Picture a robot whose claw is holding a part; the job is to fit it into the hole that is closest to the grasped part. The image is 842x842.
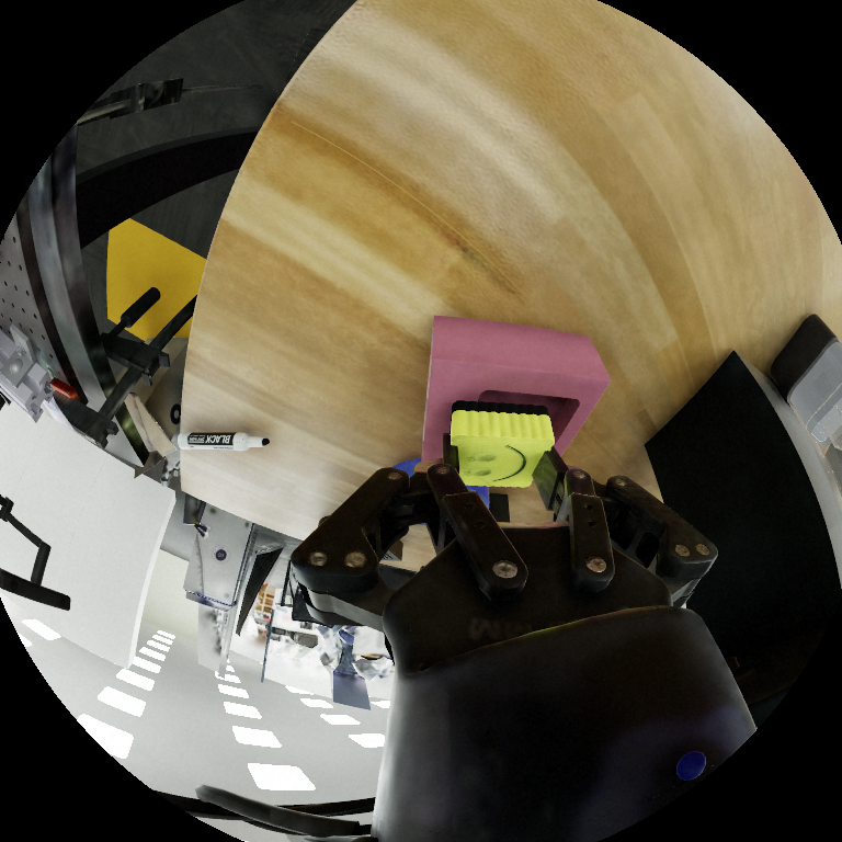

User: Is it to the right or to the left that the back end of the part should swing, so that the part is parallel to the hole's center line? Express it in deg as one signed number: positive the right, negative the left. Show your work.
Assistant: Leading end at [494, 432]
20 mm back along its center line: [496, 462]
If it were straight, that would be at [497, 462]
The difference has a component of 0.9 px to the left
At about 1.89 px/mm, that's 0.9 / 1.89 = 0.5 mm
Its back end leans asin(0.5 / 20) = 1° that way, so its leading end points to the right
Final answer: +1
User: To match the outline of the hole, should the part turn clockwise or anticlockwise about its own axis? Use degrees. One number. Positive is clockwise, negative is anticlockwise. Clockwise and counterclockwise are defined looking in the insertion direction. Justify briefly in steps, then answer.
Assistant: Across its leading end, its midline runs from [449, 430] to [537, 434]
Matched to the hole, that would run from [449, 428] to [536, 436]
So it's rolled about 4° anticlockwise
Final answer: +4
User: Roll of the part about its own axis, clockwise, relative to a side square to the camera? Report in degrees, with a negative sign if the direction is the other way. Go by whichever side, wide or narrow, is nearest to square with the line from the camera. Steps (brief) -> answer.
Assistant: Across its leading end, its midline runs from [449, 430] to [537, 434]
Square to the camera, that would run from [449, 435] to [538, 428]
So it's rolled about 12° clockwise
Final answer: +12
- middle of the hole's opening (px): [519, 428]
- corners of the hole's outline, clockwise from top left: [481, 389], [582, 399], [546, 457], [463, 452]
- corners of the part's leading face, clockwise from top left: [452, 399], [549, 405], [526, 457], [447, 454]
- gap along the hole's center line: 1.4 mm
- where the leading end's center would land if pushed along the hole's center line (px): [494, 430]
